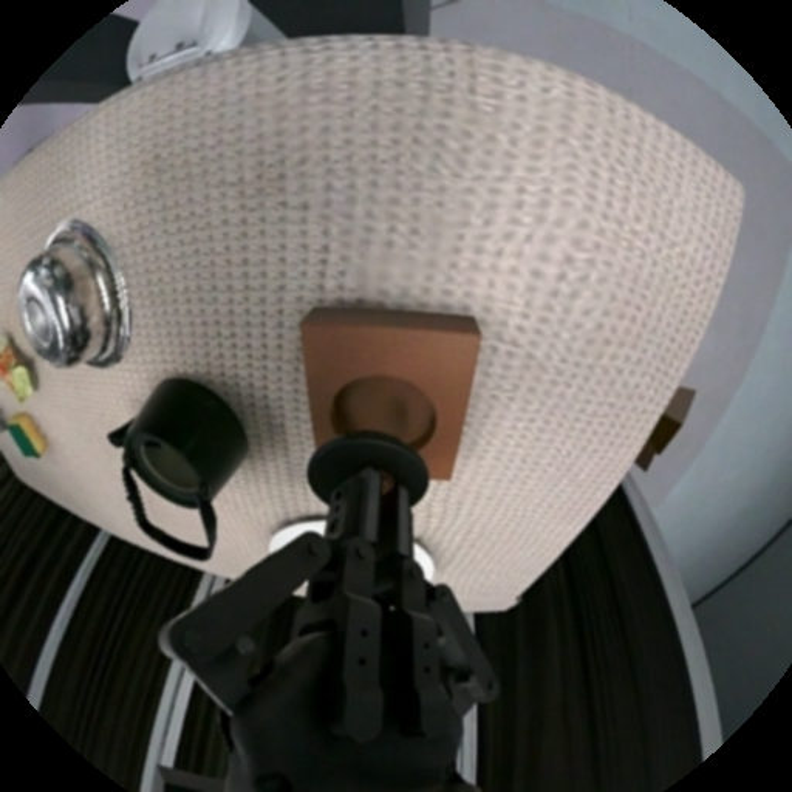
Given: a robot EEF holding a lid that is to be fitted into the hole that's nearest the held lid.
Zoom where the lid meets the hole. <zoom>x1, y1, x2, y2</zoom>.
<zoom>250, 340, 470, 560</zoom>
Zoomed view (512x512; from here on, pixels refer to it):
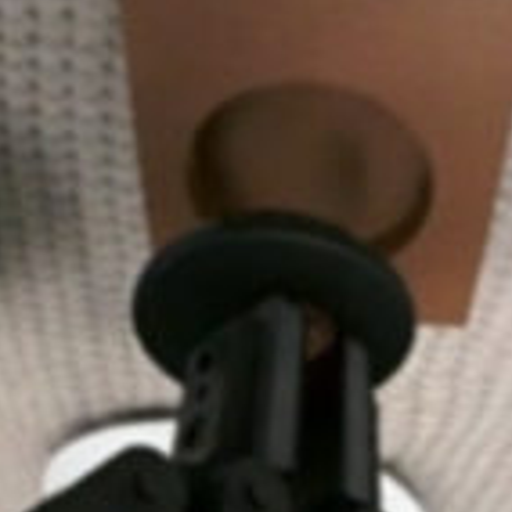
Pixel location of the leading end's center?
(275, 291)
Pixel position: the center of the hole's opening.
(307, 189)
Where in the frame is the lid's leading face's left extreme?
(166, 277)
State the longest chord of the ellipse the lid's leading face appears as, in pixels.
221 px
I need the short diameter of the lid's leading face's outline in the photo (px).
150 px
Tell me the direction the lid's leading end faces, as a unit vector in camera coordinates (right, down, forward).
[0.00, -0.57, 0.82]
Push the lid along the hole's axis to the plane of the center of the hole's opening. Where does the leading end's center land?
(290, 205)
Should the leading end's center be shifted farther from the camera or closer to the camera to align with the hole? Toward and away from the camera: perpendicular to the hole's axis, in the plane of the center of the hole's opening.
Closer
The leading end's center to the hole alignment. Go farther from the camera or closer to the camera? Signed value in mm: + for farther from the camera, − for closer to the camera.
-6.1
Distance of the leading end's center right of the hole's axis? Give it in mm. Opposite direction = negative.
-3.4
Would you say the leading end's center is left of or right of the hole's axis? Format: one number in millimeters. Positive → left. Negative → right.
3.4
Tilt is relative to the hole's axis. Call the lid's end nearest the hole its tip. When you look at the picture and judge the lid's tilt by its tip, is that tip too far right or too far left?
The tip is too far left.
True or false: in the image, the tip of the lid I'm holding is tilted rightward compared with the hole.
False
